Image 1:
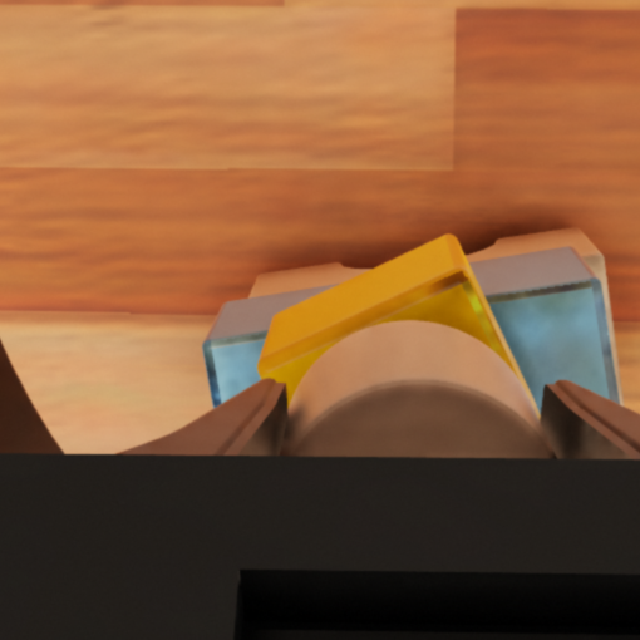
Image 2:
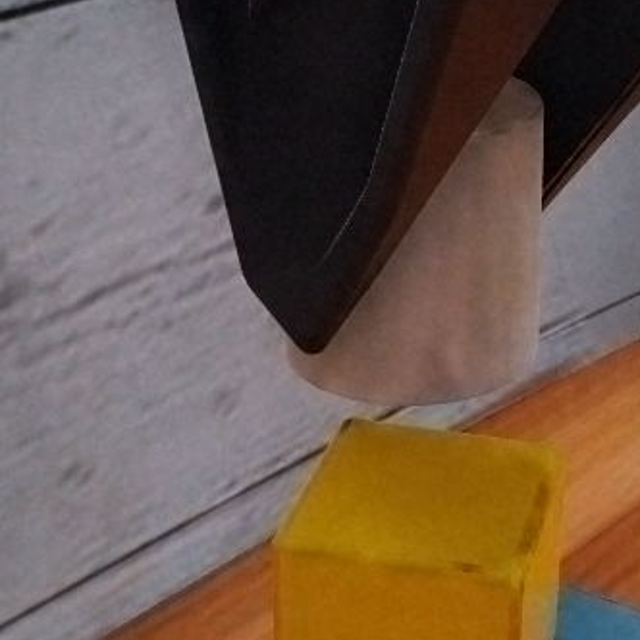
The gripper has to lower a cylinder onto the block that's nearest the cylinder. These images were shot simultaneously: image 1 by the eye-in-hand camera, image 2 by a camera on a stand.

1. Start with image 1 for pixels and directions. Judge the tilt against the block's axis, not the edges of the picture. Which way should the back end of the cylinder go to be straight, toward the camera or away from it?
Away from the camera, by 2°.

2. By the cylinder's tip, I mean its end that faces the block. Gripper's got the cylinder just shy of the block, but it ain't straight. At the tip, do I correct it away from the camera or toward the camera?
Toward

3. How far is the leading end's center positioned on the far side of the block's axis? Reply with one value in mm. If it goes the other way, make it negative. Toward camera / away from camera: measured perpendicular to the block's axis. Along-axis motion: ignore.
-2

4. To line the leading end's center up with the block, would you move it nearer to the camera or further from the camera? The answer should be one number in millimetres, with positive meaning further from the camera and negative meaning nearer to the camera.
2
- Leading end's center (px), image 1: (409, 443)
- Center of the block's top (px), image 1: (407, 418)
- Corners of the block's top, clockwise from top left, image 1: (251, 366), (465, 266), (563, 471), (351, 566)
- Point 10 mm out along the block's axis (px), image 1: (409, 443)
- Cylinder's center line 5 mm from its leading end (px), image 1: (411, 456)
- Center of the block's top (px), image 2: (425, 488)
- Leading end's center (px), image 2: (411, 350)
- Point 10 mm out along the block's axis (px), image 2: (426, 415)
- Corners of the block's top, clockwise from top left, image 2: (343, 412), (567, 442), (522, 578), (267, 539)
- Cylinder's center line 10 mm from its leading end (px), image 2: (410, 270)
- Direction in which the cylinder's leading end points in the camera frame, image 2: [0.01, 0.91, 0.42]
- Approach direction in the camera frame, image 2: [-0.02, 0.90, 0.44]
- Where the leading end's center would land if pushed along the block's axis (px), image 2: (409, 482)
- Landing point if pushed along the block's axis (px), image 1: (406, 400)
